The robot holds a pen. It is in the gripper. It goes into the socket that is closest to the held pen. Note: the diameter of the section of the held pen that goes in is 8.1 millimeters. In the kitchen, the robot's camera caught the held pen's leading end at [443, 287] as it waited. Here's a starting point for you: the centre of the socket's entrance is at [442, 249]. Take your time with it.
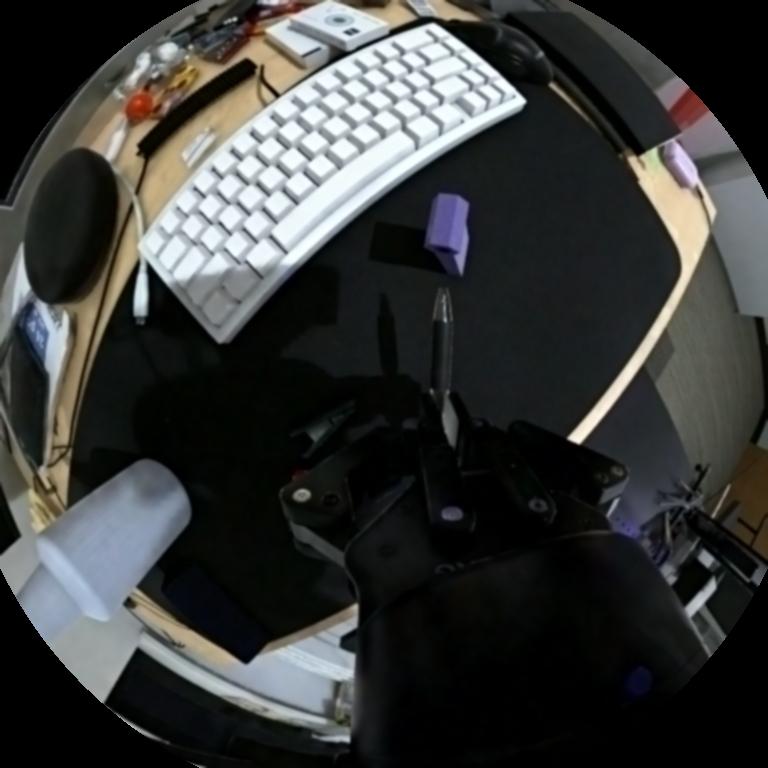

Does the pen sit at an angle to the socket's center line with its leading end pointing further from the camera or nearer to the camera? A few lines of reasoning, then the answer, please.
If it were straight, the pen would be seen about 81° from end-on
It's seen about 92° from end-on
Its back end leans 92 - 81 = 11° further from the camera, so its leading end points nearer to the camera
=> Nearer
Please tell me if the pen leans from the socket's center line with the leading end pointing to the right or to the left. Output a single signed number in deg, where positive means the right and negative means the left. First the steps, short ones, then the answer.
Leading end at [443, 287]
50 mm back along its center line: [440, 378]
If it were straight, that would be at [423, 381]
The difference has a component of 16.9 px to the right
At about 1.84 px/mm, that's 16.9 / 1.84 = 9.2 mm
Its back end leans asin(9.2 / 50) = 11° that way, so its leading end points to the left
=> -11
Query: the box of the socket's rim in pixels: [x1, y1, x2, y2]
[432, 246, 451, 253]
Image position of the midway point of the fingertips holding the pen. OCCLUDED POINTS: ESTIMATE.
[437, 406]
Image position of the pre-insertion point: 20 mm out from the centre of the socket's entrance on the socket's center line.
[435, 286]
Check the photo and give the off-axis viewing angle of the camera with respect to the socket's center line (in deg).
74°
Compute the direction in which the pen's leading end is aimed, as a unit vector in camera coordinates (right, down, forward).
[-0.02, -0.93, -0.36]
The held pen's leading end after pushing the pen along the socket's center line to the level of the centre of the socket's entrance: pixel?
[450, 251]
